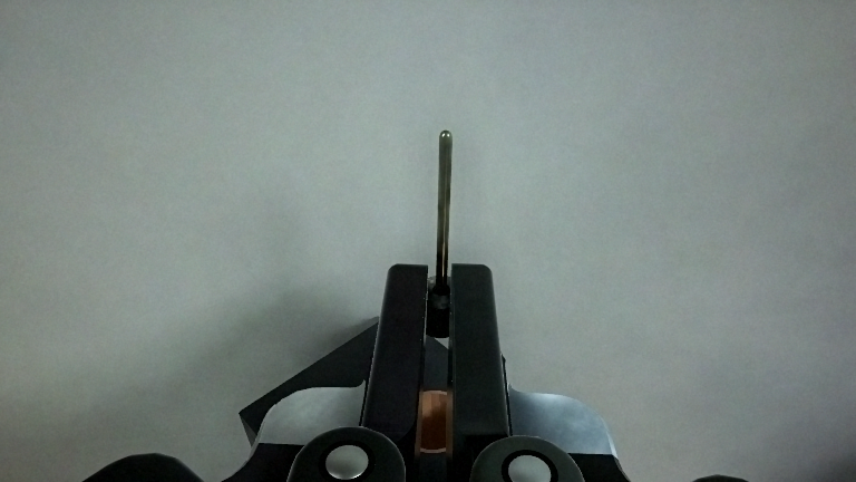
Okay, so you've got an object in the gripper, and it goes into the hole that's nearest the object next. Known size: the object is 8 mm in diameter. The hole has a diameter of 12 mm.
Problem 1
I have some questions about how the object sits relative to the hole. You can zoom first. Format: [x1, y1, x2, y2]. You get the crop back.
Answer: [270, 40, 680, 450]
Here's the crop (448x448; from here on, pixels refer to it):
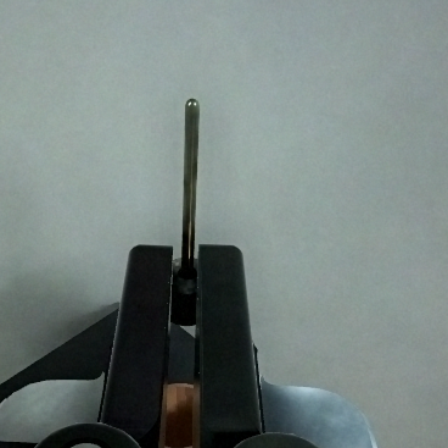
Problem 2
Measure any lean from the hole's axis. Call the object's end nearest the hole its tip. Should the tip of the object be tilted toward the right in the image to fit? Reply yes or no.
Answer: yes
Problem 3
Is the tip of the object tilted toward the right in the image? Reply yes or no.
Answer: no
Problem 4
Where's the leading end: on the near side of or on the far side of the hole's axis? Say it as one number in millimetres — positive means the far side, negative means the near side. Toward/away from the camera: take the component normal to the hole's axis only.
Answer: 7.9
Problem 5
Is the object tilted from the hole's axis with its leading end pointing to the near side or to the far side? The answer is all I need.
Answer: far side
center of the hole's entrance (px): (178, 415)
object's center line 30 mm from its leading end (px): (190, 157)
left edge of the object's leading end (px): (161, 309)
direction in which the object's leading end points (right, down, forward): [-0.01, 0.73, 0.68]
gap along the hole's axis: 16.7 mm
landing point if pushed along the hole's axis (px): (189, 376)
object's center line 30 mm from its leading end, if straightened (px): (178, 147)
